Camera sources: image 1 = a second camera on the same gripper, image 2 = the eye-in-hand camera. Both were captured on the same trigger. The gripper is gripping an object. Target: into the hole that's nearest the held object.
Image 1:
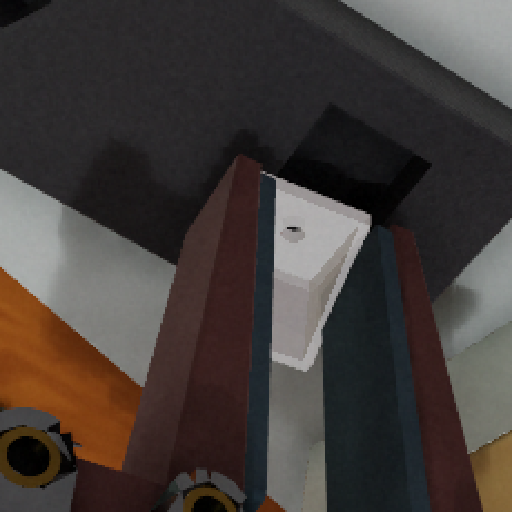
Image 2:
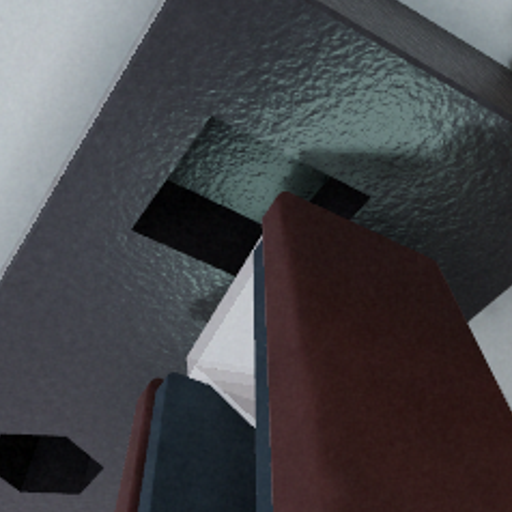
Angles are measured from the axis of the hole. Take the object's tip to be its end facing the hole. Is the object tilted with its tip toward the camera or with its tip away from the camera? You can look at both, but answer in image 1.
It's tilted 13° with its tip toward the camera.
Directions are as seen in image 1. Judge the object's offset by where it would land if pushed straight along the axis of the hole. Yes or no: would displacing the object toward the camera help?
Yes
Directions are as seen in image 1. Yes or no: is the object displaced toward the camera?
No
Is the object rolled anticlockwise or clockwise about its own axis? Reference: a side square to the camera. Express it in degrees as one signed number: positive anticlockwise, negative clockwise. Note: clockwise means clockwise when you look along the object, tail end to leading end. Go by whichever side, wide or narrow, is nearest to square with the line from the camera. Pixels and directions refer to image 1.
-22
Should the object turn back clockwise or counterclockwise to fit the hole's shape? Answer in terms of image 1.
clockwise
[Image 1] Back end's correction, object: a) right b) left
b
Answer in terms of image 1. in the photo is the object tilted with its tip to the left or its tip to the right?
left
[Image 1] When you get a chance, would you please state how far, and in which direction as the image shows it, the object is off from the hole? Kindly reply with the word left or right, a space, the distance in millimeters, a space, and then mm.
left 8.5 mm
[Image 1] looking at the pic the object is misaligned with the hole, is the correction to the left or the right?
to the right
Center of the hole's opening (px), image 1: (347, 178)
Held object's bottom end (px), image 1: (289, 229)
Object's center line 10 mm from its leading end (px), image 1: (284, 274)
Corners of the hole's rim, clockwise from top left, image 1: (330, 102), (432, 164), (362, 248), (264, 191)
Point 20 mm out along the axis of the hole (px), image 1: (337, 243)
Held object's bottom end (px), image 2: (302, 313)
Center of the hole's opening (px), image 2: (248, 213)
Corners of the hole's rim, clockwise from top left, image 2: (211, 115), (371, 197), (278, 295), (130, 230)
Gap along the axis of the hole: 0.71 cm
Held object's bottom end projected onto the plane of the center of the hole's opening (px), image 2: (302, 268)
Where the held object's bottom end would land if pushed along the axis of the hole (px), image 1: (294, 207)
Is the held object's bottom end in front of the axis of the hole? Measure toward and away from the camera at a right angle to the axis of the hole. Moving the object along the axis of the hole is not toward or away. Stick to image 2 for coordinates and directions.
No
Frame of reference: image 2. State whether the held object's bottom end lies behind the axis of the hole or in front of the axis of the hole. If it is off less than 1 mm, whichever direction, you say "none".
Behind
